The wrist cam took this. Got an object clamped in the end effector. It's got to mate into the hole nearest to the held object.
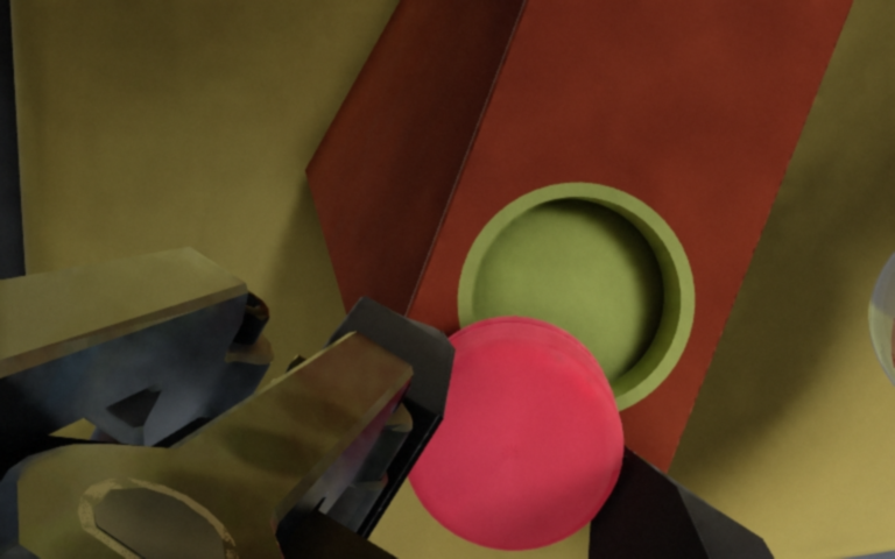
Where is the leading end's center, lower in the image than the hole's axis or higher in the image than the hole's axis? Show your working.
Leading end at (512, 412), hole at (576, 302)
Gap along the axis ≈ 7.8 mm
Pushed straight in, it lands at (507, 402)
Its miss has a component of 100.4 px down in the image
Scale that way ≈ 5.9 px/mm
Offset = 100.4 / 5.9 = 17.0 mm
So: lower

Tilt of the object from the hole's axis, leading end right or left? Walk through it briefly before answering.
Leading end at (512, 412)
10 mm back along its center line: (511, 433)
If it were straight, that would be at (518, 425)
The difference has a component of 7.0 px left
At about 6.67 px/mm, that's 7.0 / 6.67 = 1.0 mm
Its rear end leans asin(1.0 / 10) = 6° that way, so its leading end points right
So: right

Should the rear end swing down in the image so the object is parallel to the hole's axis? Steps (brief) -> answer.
Leading end at (512, 412)
10 mm back along its center line: (511, 433)
If it were straight, that would be at (518, 425)
The difference has a component of 8.1 px down in the image
At about 6.61 px/mm, that's 8.1 / 6.61 = 1.2 mm
Its rear end leans asin(1.2 / 10) = 7° that way, so its leading end points up in the image
So: no

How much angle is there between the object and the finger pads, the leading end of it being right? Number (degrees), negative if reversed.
-1

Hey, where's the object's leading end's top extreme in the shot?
(512, 315)

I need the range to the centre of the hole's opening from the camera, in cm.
15.7 cm

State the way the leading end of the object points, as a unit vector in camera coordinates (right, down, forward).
[0.07, -0.18, 0.98]

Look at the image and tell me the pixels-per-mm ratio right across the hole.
5.9
